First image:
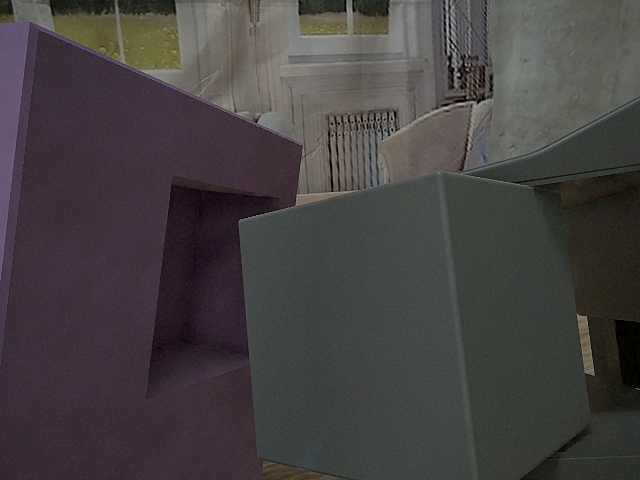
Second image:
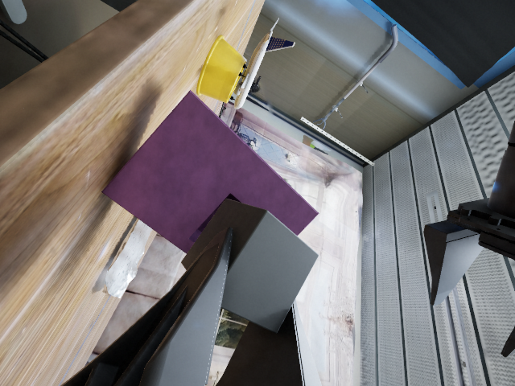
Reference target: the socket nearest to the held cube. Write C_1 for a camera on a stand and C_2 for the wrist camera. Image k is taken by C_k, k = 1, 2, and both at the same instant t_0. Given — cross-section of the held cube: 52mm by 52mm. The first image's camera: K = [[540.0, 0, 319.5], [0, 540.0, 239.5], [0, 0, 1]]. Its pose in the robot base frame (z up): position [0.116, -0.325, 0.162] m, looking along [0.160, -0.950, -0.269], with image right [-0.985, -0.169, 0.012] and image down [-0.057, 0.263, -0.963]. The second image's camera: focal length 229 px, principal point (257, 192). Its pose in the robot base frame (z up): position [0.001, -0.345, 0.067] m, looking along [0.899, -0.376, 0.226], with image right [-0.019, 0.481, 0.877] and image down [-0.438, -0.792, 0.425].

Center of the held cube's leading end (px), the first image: (327, 324)
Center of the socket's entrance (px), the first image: (223, 283)
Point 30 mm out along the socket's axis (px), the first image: (320, 301)
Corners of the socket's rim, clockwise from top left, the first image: (172, 175), (280, 198), (259, 360), (145, 400)
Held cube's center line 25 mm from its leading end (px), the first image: (409, 321)
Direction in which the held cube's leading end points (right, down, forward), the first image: [-0.72, 0.13, 0.68]
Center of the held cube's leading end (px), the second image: (231, 246)
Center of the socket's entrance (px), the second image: (232, 234)
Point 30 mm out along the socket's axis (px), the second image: (234, 250)
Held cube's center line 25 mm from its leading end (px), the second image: (247, 258)
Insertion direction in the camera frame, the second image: [-0.14, -0.22, 0.97]
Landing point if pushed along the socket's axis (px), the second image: (229, 229)
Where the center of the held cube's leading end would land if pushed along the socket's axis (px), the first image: (217, 301)
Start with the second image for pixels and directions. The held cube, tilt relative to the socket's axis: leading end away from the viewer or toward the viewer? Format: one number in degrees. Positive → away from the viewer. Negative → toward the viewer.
4
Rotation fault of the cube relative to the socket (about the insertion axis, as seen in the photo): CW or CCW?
CCW
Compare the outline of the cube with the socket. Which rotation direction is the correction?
Clockwise
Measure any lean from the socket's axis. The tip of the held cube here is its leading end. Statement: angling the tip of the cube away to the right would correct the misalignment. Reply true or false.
true
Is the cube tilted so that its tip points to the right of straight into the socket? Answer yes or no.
no
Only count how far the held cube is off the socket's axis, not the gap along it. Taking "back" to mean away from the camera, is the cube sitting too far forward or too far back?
too far forward
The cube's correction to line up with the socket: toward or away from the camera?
Away
